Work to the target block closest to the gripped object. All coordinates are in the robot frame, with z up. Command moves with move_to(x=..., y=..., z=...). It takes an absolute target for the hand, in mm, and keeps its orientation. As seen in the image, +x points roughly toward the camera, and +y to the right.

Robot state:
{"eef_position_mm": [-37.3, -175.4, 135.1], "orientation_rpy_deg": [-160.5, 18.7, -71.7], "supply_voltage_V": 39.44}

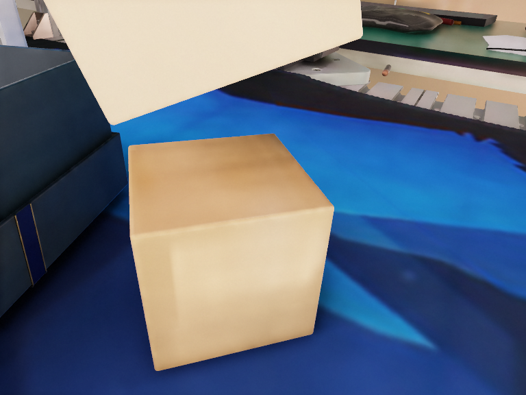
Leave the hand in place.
move_to(x=-37.3, y=-175.4, z=135.1)

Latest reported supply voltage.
39.44 V

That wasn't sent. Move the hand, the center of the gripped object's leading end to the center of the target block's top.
move_to(x=-40.9, y=-175.6, z=94.9)
